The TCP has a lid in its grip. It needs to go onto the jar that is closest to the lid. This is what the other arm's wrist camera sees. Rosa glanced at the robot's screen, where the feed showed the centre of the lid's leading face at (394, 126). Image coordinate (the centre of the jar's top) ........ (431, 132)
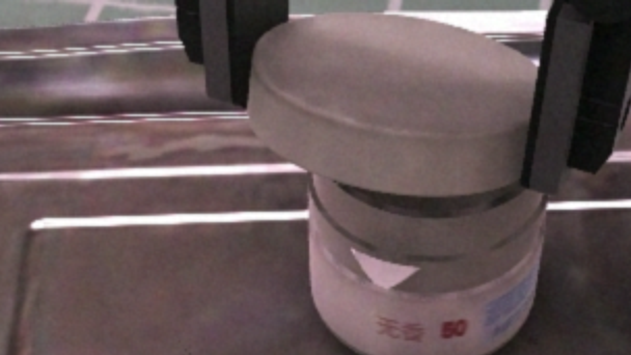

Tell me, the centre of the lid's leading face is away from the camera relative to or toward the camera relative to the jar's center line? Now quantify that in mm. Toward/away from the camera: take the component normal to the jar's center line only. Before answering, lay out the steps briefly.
Leading end at (394, 126), jar at (431, 132)
Gap along the axis ≈ 11.0 mm
Pushed straight on, it lands at (393, 171)
Its miss has a component of 40.7 px toward the camera
Scale that way ≈ 3.66 px/mm
Offset = 40.7 / 3.66 = 11.1 mm
=> 11.1 mm toward
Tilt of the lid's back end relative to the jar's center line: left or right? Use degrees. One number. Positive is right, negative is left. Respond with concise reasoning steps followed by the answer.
Leading end at (394, 126)
10 mm back along its center line: (402, 74)
If it were straight, that would be at (395, 83)
The difference has a component of 6.2 px right
At about 5.71 px/mm, that's 6.2 / 5.71 = 1.1 mm
Its back end leans asin(1.1 / 10) = 6° that way, so its leading end points left
=> 6
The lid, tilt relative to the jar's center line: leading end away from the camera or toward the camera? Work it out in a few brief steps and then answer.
If it were straight, the lid would be seen about 48° from end-on
It's seen about 66° from end-on
Its back end leans 66 - 48 = 18° away from the camera, so its leading end points toward the camera
=> toward
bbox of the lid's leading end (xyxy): [246, 67, 540, 197]
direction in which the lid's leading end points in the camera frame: [-0.12, 0.82, 0.57]
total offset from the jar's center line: 13.0 mm
